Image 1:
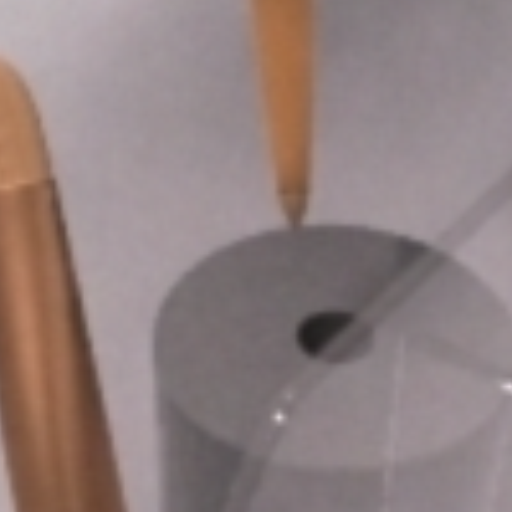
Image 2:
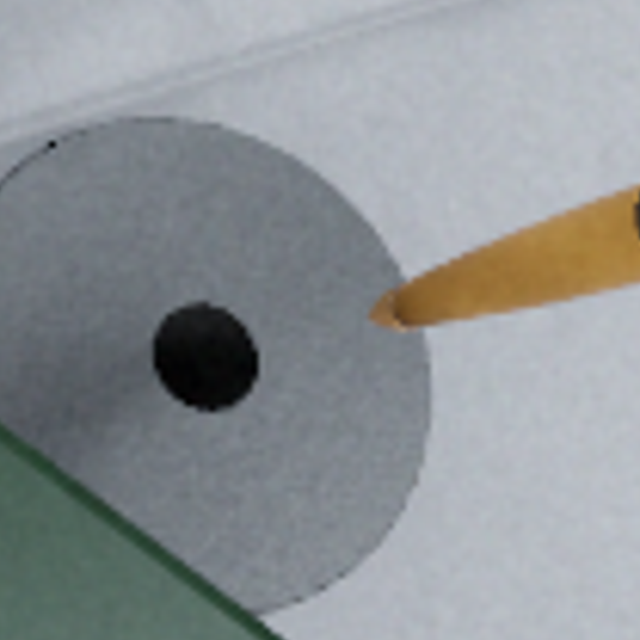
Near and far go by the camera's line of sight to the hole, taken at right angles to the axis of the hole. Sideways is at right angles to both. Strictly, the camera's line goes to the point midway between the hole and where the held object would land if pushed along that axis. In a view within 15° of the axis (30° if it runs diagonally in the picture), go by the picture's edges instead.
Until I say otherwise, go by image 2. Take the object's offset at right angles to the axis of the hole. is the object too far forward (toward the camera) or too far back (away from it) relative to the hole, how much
too far back, 3.9 mm
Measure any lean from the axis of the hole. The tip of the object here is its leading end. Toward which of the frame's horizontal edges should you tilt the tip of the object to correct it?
Toward the bottom edge
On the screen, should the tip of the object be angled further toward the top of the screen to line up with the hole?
No
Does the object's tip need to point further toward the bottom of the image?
Yes
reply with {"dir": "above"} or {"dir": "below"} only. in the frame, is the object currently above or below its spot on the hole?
{"dir": "below"}
